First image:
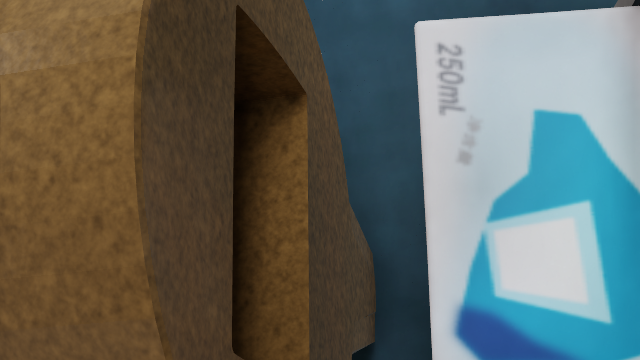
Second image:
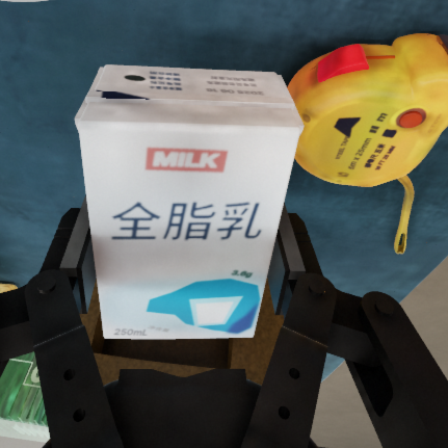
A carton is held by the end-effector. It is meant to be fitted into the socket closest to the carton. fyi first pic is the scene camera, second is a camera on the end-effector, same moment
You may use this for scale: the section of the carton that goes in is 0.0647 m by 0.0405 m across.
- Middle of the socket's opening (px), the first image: [274, 203]
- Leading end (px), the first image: [424, 214]
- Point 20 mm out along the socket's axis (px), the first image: [369, 192]
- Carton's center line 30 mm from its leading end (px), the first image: [585, 206]
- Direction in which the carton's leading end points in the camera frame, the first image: [-0.99, 0.06, 0.09]
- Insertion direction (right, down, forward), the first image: [-0.96, 0.11, 0.27]
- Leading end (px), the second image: [180, 296]
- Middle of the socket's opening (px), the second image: [167, 313]
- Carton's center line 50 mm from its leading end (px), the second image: [184, 218]
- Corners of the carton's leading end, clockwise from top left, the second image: [118, 259], [243, 261], [254, 340], [102, 340]
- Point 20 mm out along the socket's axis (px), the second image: [167, 296]
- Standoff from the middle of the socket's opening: 31.5 mm
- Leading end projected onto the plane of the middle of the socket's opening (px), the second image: [179, 323]
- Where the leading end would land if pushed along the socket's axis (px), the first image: [267, 231]
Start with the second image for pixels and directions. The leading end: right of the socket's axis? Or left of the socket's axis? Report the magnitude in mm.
Right, 6.3 mm
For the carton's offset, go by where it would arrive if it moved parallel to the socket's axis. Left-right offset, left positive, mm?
-6.3 mm
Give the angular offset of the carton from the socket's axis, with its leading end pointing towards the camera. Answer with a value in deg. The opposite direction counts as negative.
11
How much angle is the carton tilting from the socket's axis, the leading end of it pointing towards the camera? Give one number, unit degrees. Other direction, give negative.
11
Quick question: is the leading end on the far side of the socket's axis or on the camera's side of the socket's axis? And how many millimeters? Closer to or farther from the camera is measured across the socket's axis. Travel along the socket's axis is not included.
Camera's side, 5.3 mm
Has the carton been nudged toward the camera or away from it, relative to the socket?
Toward it
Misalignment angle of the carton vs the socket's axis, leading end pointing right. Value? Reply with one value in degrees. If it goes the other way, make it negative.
-1
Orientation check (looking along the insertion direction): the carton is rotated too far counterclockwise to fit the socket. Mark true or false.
True
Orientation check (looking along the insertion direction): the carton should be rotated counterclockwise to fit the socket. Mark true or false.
False
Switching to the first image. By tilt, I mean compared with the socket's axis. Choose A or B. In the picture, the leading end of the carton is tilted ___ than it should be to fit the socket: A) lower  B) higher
B
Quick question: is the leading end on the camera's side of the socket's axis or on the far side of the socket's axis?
Camera's side
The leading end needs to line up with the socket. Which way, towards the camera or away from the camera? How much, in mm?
Away, 6.2 mm
